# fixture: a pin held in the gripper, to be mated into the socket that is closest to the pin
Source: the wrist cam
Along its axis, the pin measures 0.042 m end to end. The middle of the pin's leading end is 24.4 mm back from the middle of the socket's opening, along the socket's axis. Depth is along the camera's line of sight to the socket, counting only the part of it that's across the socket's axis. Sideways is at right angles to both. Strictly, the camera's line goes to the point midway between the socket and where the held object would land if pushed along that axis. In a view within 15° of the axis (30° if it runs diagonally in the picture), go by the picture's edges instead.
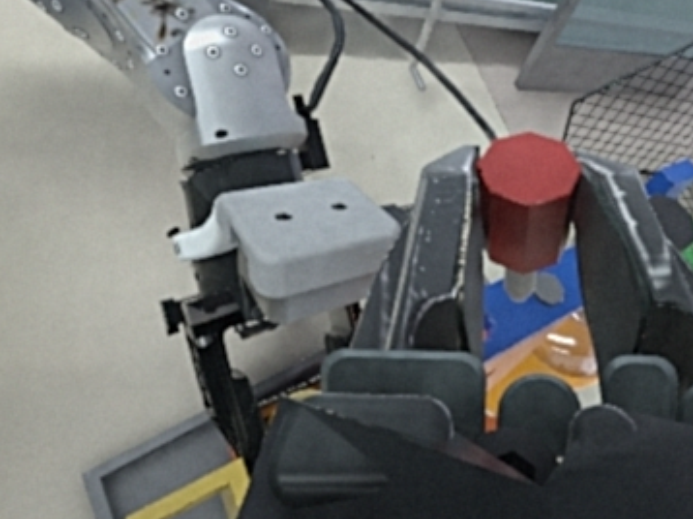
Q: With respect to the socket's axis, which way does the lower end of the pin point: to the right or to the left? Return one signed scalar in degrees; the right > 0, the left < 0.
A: 19
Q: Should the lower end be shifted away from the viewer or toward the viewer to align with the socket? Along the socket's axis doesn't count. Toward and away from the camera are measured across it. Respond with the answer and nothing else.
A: Away
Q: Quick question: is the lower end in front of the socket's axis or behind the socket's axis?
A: In front
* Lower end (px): (518, 294)
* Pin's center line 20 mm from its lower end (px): (522, 241)
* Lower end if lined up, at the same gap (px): (517, 280)
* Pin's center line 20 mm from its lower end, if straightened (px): (559, 248)
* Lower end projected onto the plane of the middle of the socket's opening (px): (479, 338)
